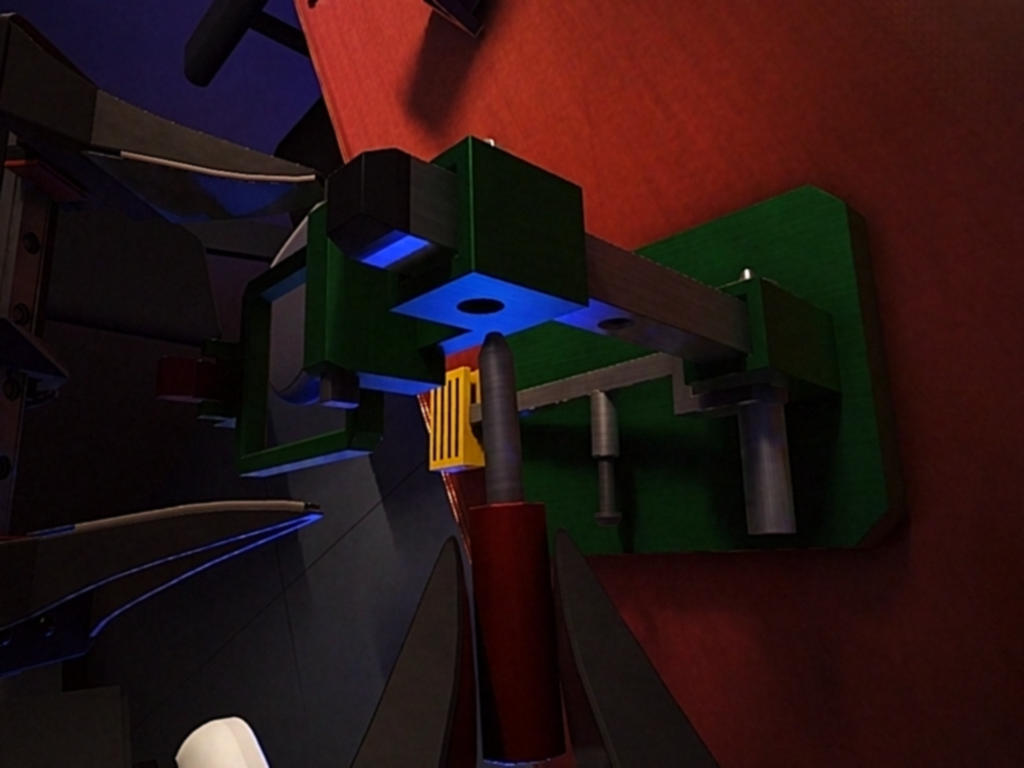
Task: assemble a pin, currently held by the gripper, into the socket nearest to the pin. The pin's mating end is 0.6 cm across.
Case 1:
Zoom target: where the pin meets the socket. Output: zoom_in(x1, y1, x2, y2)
zoom_in(310, 170, 660, 520)
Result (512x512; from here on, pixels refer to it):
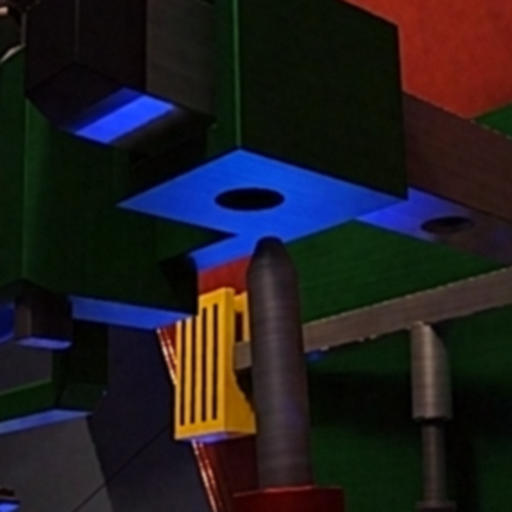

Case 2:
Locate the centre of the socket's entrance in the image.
[249, 198]

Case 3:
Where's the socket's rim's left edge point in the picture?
[220, 198]

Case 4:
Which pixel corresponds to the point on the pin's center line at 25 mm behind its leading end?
[284, 455]

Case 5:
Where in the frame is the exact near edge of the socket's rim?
[248, 188]

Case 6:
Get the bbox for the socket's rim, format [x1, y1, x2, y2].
[221, 188, 277, 207]

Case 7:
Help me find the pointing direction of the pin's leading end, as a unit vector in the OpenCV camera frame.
[-0.07, -0.97, 0.24]

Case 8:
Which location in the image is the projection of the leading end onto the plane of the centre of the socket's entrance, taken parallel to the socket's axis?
[267, 180]

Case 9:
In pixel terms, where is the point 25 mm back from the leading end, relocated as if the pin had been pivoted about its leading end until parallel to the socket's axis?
[276, 456]

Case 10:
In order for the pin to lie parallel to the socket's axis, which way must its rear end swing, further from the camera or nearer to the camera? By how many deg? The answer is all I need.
further, 1 deg

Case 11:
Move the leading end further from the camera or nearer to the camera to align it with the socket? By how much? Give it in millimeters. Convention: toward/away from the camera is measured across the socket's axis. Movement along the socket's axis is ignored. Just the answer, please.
further, 6.1 mm

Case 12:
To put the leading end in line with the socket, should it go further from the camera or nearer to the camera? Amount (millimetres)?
further, 6.1 mm

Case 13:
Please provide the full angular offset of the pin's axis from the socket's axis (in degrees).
2 deg
